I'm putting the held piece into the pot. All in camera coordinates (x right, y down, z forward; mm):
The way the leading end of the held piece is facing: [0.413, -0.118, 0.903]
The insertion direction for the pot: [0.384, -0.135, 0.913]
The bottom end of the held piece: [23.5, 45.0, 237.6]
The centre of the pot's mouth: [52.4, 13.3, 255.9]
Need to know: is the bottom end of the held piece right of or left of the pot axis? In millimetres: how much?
18.0 mm left
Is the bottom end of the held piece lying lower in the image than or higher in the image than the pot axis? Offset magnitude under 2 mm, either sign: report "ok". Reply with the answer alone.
lower
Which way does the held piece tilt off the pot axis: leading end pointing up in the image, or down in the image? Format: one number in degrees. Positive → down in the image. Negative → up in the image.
1
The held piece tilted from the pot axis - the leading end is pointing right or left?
right
